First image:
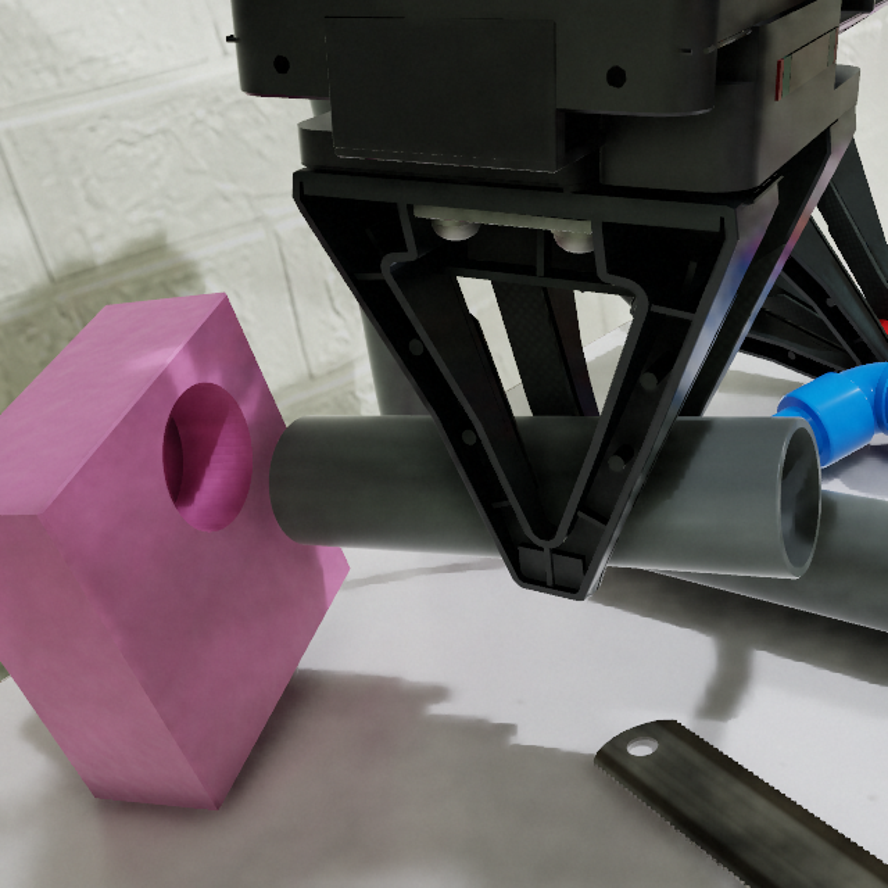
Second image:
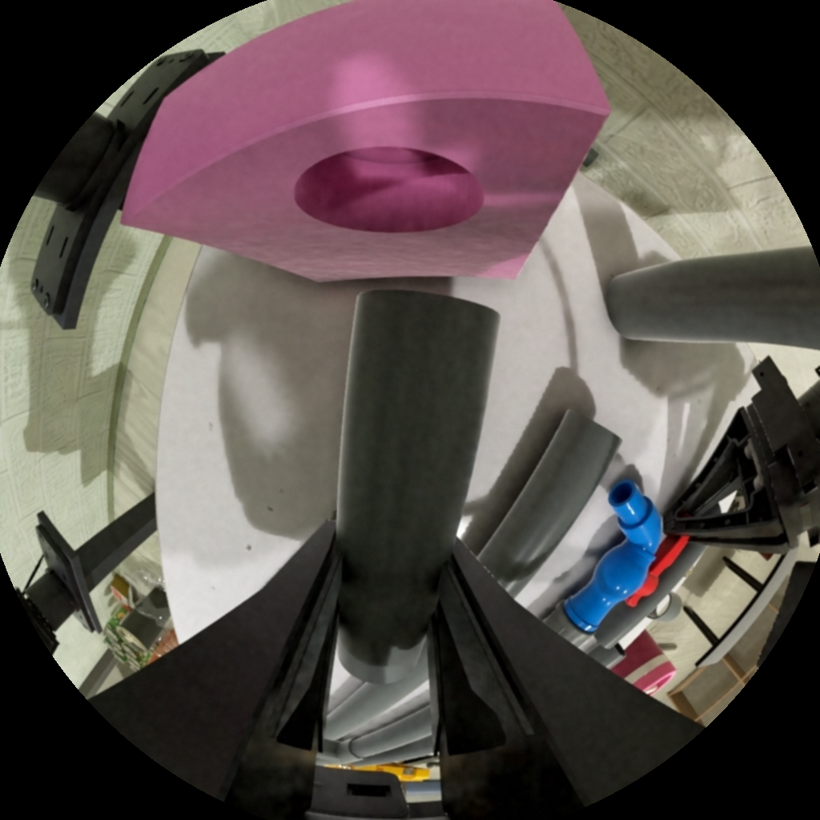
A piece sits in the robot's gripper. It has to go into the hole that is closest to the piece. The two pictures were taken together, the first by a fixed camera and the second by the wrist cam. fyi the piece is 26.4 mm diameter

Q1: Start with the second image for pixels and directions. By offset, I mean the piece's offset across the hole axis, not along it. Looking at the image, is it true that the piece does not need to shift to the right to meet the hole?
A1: Yes

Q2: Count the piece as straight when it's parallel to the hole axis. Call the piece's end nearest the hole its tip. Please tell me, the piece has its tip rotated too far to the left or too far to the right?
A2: Too far to the right.

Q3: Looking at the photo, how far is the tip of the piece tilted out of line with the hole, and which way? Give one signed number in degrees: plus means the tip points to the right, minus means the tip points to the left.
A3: 6°

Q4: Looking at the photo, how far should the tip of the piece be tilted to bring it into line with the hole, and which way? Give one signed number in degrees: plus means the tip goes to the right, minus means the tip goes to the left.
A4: -6°

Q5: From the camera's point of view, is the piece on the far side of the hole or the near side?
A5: The far side

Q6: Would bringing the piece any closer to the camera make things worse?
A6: No
